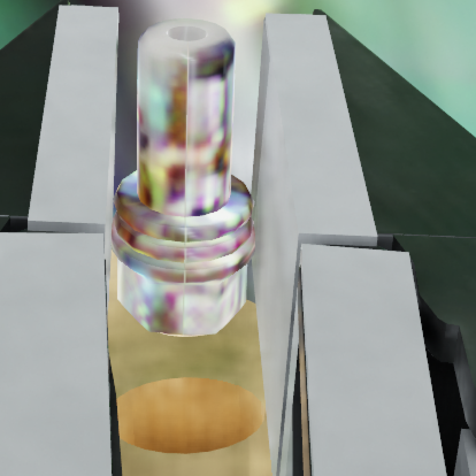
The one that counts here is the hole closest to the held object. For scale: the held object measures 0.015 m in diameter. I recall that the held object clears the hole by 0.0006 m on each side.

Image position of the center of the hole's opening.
(185, 413)

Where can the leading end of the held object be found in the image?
(181, 306)

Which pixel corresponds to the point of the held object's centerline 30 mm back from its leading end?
(186, 42)

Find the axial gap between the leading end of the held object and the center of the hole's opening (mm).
9 mm

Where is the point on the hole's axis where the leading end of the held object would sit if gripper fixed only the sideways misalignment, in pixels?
(179, 325)

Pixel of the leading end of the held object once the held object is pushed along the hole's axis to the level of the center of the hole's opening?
(186, 392)

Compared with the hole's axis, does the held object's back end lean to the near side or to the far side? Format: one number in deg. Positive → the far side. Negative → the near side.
-10

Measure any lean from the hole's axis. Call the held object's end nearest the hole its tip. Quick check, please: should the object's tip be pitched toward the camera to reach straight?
Yes

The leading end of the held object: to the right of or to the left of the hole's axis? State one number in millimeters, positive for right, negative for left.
0

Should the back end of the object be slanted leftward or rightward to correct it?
It should be slanted leftward.

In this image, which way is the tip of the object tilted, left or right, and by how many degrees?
Left, 4 degrees

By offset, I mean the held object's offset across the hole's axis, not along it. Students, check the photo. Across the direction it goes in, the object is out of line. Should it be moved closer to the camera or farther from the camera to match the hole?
Closer
